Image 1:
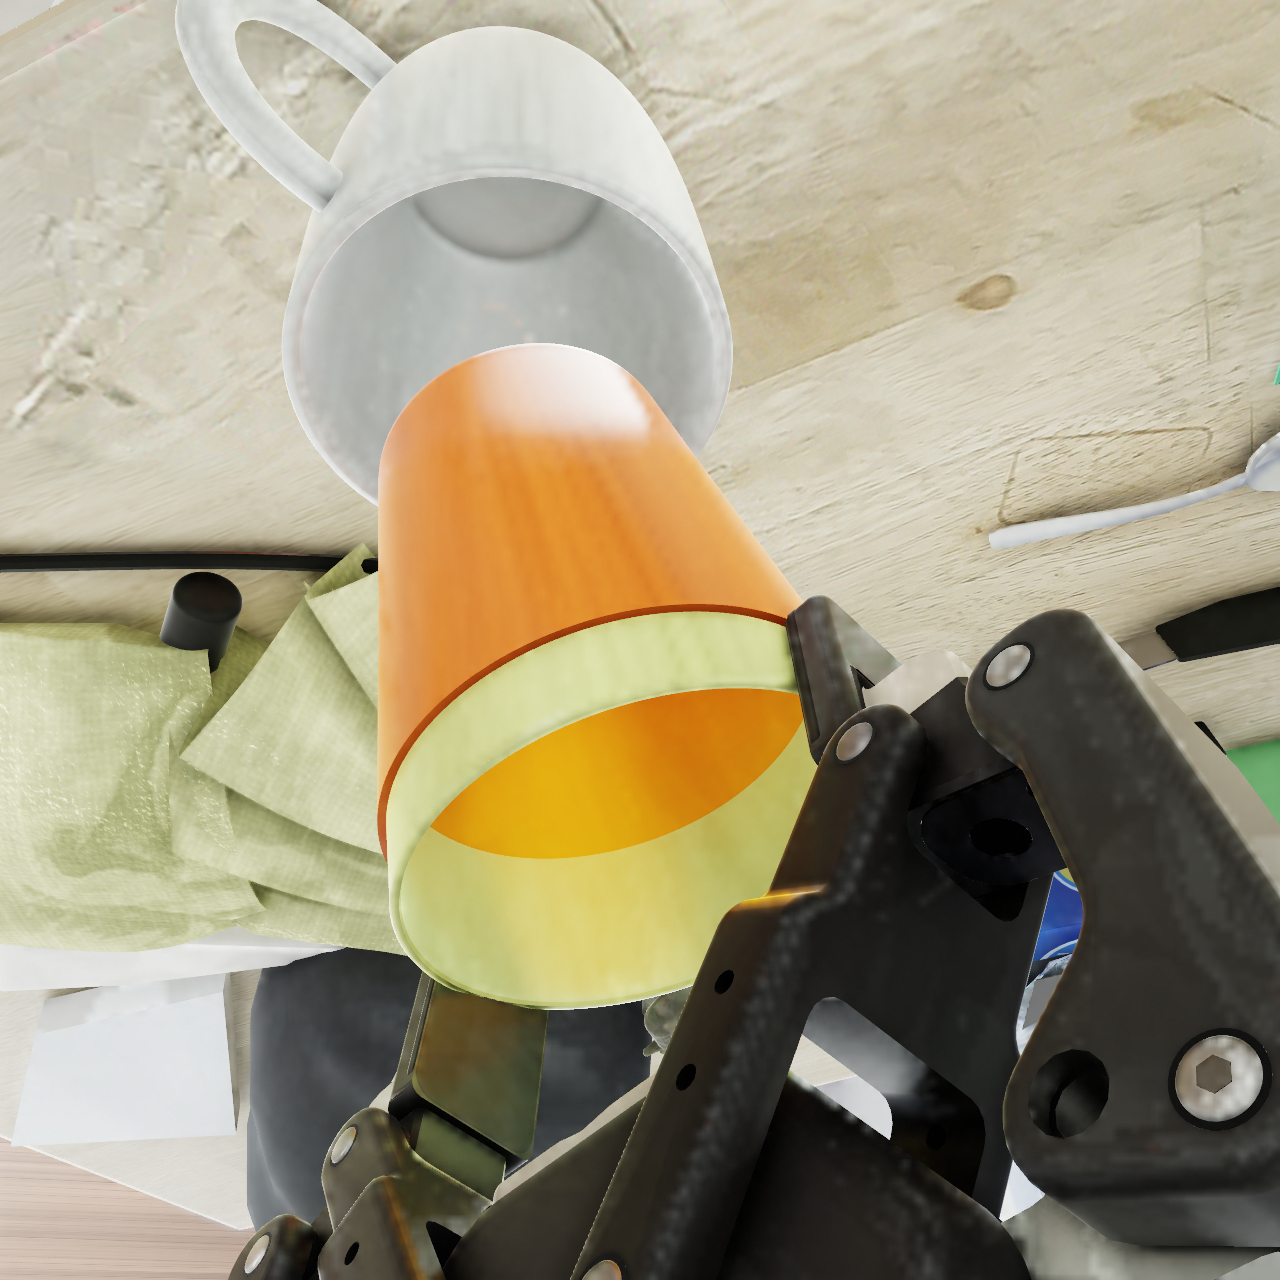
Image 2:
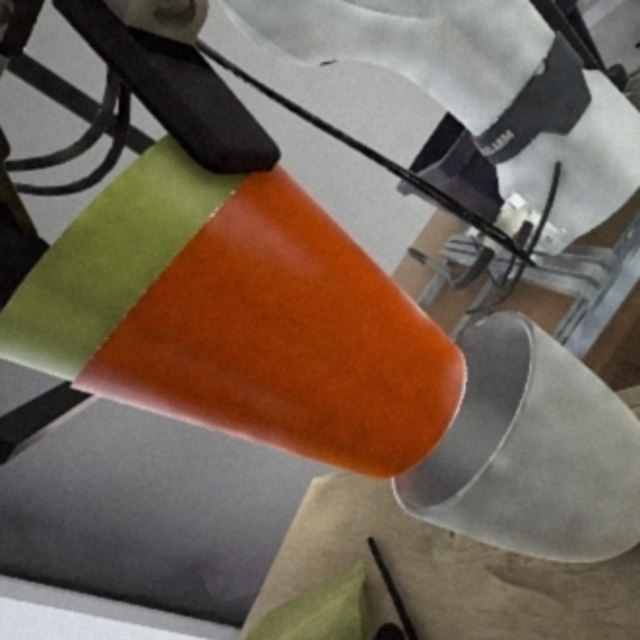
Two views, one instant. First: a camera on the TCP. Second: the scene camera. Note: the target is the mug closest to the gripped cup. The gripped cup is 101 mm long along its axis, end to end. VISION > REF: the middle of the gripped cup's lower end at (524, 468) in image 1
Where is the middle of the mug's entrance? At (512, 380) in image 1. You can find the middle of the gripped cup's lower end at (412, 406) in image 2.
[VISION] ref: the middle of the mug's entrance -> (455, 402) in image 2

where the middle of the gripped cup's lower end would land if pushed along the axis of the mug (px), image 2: (445, 424)
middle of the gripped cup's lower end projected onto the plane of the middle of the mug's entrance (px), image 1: (522, 419)
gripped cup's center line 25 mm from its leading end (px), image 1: (549, 543)

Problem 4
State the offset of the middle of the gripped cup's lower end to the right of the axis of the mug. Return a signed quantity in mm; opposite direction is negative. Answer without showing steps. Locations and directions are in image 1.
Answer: 1.9

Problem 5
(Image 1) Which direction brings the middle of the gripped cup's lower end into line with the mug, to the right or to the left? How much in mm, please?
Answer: left, 1.9 mm
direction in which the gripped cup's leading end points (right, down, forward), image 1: [-0.26, -0.68, 0.69]

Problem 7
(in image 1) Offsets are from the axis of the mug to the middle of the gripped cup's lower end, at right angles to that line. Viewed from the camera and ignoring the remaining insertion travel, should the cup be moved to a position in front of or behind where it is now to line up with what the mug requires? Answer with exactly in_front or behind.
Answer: in_front

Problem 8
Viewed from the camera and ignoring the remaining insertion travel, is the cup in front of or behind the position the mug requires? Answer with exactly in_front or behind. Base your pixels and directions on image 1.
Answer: behind

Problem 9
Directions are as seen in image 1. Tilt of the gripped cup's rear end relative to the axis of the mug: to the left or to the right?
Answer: right

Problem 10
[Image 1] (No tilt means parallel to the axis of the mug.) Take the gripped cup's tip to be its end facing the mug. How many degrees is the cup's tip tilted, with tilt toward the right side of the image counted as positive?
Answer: -9.6°

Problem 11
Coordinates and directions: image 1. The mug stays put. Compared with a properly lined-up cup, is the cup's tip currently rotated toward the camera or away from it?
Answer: The tip is rotated 2.8° away from the camera.

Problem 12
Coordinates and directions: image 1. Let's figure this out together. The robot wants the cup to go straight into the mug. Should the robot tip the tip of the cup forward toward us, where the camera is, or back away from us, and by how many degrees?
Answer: Forward toward us, 2.8 degrees.
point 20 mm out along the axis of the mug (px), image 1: (514, 439)
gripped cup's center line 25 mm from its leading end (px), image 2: (361, 375)
